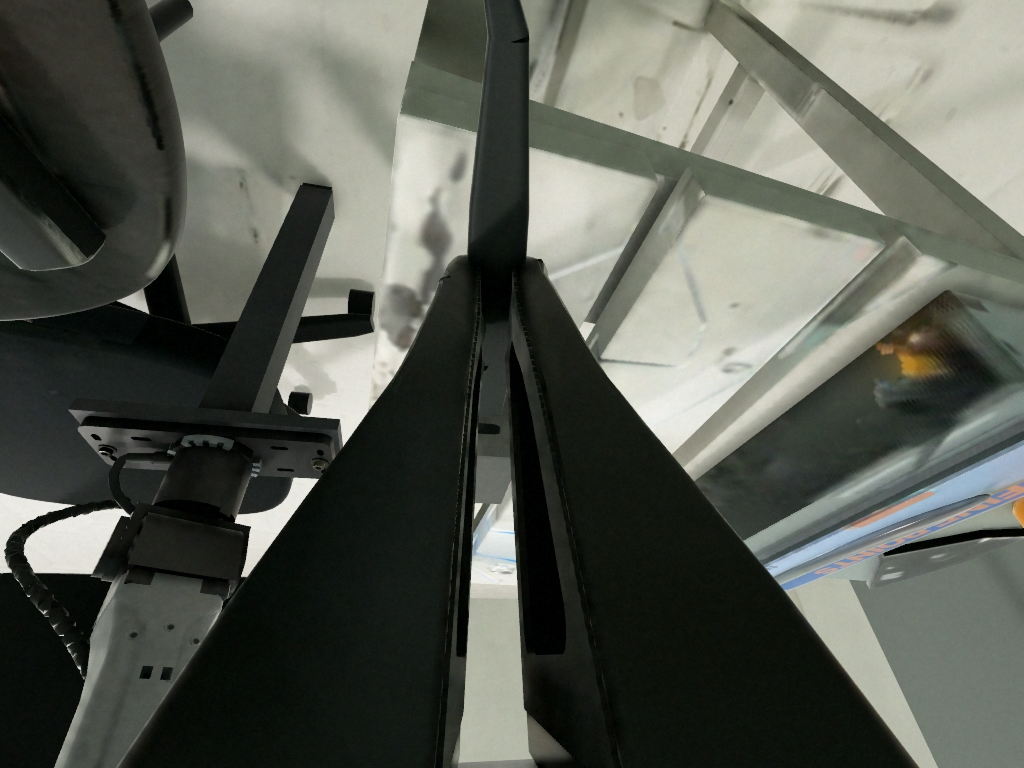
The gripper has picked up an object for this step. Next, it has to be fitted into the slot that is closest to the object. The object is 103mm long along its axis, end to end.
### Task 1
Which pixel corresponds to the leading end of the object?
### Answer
(488, 413)

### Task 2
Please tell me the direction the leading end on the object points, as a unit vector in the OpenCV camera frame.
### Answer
[-0.06, 0.51, 0.86]

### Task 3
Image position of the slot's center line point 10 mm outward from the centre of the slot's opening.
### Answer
(489, 407)

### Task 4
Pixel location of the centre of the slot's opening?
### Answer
(483, 428)

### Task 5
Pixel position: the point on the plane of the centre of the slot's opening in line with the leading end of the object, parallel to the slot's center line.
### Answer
(483, 428)

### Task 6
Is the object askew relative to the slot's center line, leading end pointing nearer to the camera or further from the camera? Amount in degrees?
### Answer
11° further

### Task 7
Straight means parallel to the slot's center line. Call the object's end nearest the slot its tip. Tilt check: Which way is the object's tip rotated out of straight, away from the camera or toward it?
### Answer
The tip is rotated 11° away from the camera.

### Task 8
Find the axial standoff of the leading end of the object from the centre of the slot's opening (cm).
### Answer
0.7

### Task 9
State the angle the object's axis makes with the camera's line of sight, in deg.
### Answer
27

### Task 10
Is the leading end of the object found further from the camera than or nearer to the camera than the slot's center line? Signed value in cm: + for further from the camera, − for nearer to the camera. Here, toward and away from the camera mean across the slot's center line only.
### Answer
0.0

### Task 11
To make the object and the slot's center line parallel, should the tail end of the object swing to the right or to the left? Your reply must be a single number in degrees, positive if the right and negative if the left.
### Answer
6

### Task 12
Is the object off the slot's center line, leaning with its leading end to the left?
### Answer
No
